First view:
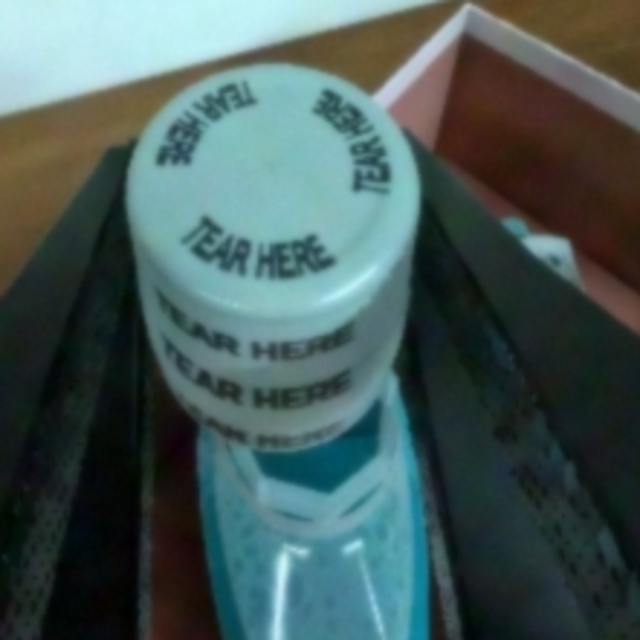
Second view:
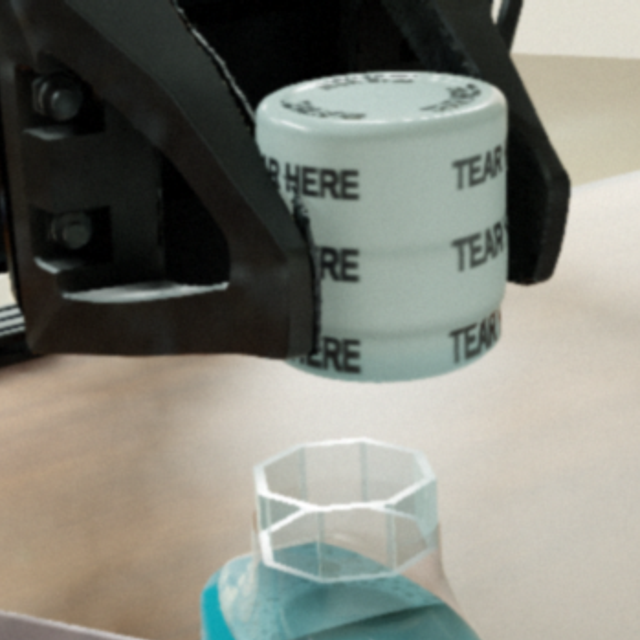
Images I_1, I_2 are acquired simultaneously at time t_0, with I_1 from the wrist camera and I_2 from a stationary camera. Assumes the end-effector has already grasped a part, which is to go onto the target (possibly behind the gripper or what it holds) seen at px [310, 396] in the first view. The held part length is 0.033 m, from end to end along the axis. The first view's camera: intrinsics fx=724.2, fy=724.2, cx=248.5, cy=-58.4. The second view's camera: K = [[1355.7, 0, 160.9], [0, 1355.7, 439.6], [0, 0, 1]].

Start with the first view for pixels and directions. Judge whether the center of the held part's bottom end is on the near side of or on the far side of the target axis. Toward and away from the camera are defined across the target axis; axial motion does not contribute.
far side
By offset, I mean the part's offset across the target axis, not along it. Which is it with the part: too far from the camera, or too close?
Too far from the camera, 3.5 mm.
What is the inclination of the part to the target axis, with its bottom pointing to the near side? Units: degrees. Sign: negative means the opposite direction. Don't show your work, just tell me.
5
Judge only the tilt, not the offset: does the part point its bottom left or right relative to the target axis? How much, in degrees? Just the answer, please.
0°
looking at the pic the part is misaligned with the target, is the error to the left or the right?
to the left
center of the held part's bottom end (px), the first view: (275, 315)
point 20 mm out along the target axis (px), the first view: (314, 347)
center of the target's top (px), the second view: (342, 472)
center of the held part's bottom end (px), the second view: (380, 338)
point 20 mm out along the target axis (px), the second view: (335, 338)
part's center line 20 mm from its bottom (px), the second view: (379, 194)
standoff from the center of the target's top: 20.2 mm
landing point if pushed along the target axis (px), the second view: (385, 475)
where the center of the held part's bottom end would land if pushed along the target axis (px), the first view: (276, 368)
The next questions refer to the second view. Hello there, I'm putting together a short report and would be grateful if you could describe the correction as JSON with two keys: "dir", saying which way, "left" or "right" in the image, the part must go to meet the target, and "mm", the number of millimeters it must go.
{"dir": "left", "mm": 6.0}
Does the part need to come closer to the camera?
No.
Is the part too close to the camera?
Yes.
